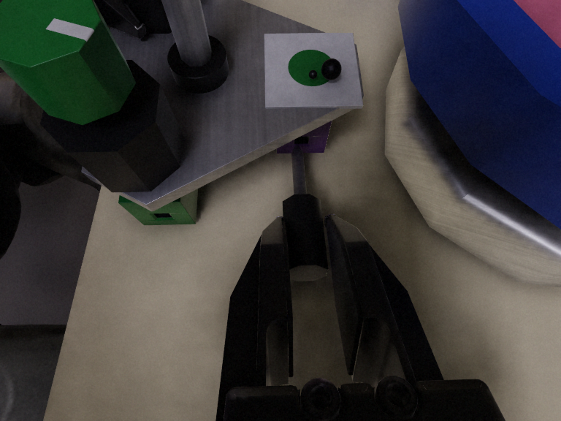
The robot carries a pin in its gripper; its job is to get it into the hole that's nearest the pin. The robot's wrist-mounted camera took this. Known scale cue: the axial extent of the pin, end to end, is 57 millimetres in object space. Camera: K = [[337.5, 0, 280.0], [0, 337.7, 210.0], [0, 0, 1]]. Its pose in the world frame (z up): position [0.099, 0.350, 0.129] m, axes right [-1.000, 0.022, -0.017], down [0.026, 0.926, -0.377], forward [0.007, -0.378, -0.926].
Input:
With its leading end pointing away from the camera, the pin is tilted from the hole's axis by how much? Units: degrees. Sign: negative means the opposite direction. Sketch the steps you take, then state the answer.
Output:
If it were straight, the pin would be seen about 58° from end-on
It's seen about 47° from end-on
Its tail end leans 58 - 47 = 11° nearer to the camera, so its leading end points further from the camera
So: 11
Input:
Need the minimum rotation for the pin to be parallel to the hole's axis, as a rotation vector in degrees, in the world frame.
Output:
[-11, 0, -1]
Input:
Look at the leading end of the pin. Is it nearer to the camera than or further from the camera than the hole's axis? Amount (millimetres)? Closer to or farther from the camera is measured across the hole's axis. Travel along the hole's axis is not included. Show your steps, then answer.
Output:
Leading end at (296, 146), hole at (301, 141)
Gap along the axis ≈ 3.9 mm
Pushed straight in, it lands at (296, 138)
Its miss has a component of 2.8 px nearer to the camera
Scale that way ≈ 1.28 px/mm
Offset = 2.8 / 1.28 = 2.2 mm
So: nearer, 2.2 mm
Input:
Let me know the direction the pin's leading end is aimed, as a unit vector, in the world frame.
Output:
[0.01, -0.98, -0.18]
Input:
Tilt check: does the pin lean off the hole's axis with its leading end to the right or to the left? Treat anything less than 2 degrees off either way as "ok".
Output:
ok
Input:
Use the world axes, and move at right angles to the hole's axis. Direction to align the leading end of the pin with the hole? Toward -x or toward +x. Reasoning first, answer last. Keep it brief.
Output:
Move to the right ≈ 2.4 mm, along [-1.00, 0.00, 0.06]
Move further from the camera ≈ 2.2 mm, along [-0.06, -0.02, -1.00]
x: 2.4 × -1.0 + 2.2 × -0.06 = -2.5 mm
So: -x
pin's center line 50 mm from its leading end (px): (305, 254)
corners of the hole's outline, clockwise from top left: (294, 137), (309, 136), (308, 144), (294, 145)
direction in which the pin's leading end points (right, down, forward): [-0.03, -0.84, 0.54]
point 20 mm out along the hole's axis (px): (304, 182)
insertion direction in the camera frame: [-0.02, -0.93, 0.36]
